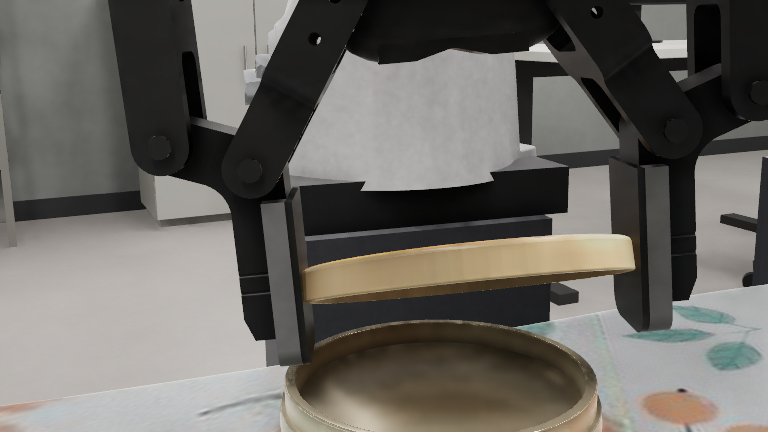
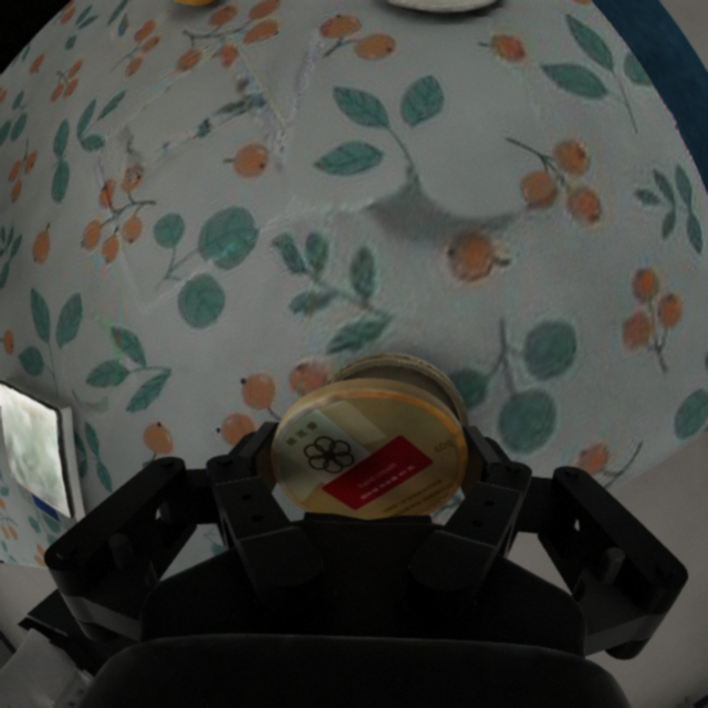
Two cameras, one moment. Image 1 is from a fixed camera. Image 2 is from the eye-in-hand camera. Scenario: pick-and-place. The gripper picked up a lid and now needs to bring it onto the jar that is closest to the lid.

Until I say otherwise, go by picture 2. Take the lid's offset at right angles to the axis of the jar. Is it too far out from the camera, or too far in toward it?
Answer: Too far out from the camera, 1.3 mm.
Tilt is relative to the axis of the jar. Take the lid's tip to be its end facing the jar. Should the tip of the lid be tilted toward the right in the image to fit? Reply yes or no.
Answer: yes
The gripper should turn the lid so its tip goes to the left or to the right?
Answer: So the tip goes to the right.
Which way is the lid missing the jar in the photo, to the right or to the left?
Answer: It's missing it to the left.
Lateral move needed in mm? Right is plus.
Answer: 6.3 mm
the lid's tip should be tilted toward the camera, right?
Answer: no
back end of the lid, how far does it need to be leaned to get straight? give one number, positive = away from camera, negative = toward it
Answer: -19°
